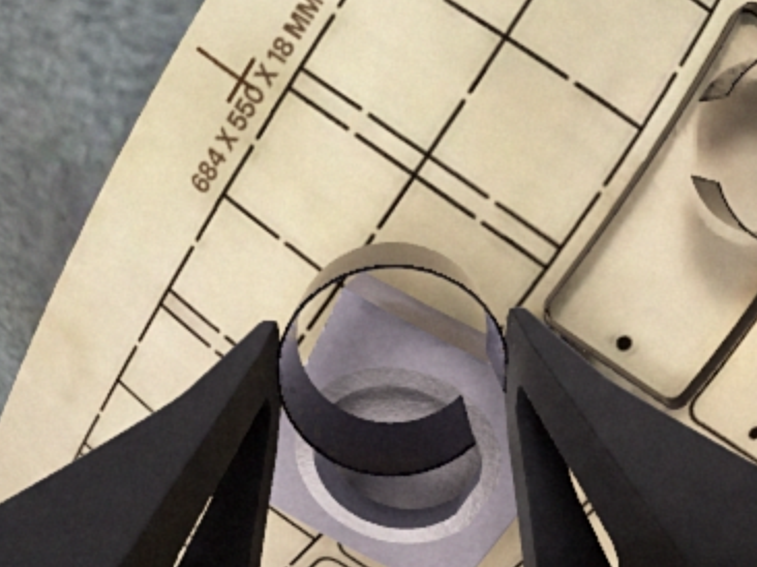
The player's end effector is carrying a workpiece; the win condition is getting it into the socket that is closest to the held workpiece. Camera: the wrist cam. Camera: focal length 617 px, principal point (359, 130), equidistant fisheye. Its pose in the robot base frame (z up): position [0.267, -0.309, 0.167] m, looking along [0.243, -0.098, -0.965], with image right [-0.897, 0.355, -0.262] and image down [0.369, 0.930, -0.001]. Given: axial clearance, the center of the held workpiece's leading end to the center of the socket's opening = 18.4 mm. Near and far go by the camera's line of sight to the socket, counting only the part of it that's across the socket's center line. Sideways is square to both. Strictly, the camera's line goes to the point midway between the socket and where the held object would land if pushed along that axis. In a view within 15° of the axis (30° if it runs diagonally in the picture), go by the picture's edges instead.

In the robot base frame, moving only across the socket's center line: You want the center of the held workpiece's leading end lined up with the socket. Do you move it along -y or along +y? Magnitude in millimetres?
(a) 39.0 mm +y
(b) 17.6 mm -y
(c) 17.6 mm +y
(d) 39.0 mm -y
a
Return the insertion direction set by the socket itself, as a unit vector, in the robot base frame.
[0.00, 0.00, -1.00]
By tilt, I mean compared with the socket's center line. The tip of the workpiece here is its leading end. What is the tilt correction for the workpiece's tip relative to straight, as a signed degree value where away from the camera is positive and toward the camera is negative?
-5°
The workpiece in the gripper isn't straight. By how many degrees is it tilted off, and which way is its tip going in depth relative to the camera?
5°, tip away from the camera
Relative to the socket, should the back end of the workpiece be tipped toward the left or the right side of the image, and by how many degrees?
Toward the left side, 11 degrees
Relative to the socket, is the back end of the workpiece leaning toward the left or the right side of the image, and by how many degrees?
Toward the right side, 11 degrees
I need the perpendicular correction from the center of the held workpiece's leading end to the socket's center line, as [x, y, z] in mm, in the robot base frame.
[18.2, 39.0, 0.0]
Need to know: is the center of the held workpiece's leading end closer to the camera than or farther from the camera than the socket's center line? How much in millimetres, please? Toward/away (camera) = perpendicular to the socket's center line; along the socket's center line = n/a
40.6 mm closer
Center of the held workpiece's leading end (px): (392, 338)
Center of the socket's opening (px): (394, 462)
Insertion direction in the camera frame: [0.26, 0.00, 0.97]
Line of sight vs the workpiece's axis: 19°
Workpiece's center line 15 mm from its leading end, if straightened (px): (375, 362)
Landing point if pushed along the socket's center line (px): (407, 314)
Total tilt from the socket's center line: 13°
